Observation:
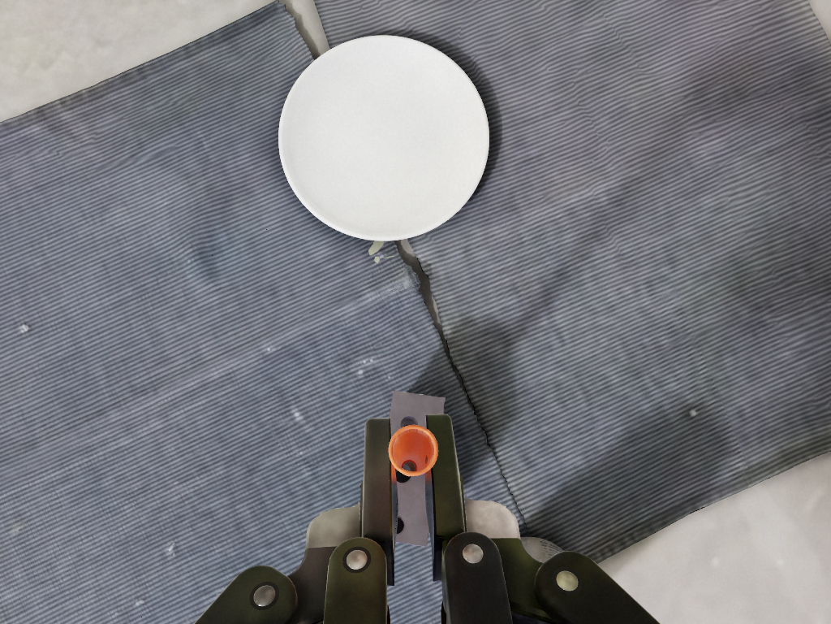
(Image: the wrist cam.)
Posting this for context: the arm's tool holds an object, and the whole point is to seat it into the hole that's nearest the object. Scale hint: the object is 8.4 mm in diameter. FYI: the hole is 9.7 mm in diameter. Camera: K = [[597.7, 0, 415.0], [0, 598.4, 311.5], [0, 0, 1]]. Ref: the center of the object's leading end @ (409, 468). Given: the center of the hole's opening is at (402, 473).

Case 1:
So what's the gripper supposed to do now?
Tilt the object's tail end 6° up in the image, pivoting on its leading end. Move the object 3.7 mm left and 2.7 mm down in the image. Then guide it straight in.

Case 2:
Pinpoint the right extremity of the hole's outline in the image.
(411, 473)

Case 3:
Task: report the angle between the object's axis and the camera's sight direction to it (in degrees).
1°

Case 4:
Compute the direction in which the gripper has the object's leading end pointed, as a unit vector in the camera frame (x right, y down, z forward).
[-0.01, 0.26, 0.96]

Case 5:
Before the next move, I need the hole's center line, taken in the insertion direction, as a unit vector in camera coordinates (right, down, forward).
[-0.02, 0.36, 0.93]

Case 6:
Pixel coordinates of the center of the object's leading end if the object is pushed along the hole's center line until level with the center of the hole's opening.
(409, 468)

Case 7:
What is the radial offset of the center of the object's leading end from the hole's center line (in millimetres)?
4.5 mm
